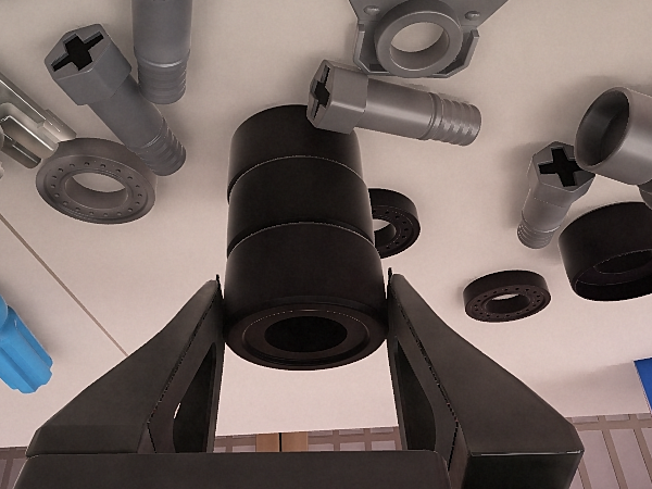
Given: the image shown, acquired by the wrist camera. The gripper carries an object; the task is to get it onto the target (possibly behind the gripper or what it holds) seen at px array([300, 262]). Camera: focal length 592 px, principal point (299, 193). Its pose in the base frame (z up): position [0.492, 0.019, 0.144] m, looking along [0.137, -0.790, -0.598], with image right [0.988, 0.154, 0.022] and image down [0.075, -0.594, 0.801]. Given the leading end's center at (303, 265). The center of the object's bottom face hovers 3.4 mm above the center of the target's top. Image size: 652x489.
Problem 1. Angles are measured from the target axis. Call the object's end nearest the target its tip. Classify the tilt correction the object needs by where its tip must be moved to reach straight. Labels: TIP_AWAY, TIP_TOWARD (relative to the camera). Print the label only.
TIP_TOWARD
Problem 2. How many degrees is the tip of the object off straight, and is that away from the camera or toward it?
2°, away from the camera
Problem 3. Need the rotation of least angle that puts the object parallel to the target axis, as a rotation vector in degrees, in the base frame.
[2, 0, 0]
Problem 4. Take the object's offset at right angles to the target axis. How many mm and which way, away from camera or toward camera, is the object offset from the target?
3.7 mm toward the camera.
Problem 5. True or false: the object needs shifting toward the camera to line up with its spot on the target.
False
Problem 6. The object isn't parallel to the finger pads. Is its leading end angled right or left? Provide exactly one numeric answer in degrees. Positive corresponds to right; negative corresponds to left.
0
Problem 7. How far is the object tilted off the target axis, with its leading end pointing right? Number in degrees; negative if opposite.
0
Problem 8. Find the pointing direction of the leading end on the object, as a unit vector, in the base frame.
[0.00, -0.03, -1.00]
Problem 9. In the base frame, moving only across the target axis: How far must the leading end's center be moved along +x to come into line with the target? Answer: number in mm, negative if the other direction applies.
-0.1
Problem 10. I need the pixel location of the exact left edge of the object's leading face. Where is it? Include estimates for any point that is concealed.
(226, 268)
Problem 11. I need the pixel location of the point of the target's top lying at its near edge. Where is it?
(299, 220)
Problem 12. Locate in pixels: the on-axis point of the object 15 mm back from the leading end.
(304, 312)
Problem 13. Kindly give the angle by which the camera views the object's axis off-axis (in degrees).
58
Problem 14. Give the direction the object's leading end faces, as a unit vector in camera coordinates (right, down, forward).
[-0.02, -0.78, 0.62]
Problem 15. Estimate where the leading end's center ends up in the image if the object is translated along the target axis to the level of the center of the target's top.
(303, 255)
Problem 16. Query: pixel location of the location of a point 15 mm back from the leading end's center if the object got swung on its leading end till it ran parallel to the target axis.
(304, 313)
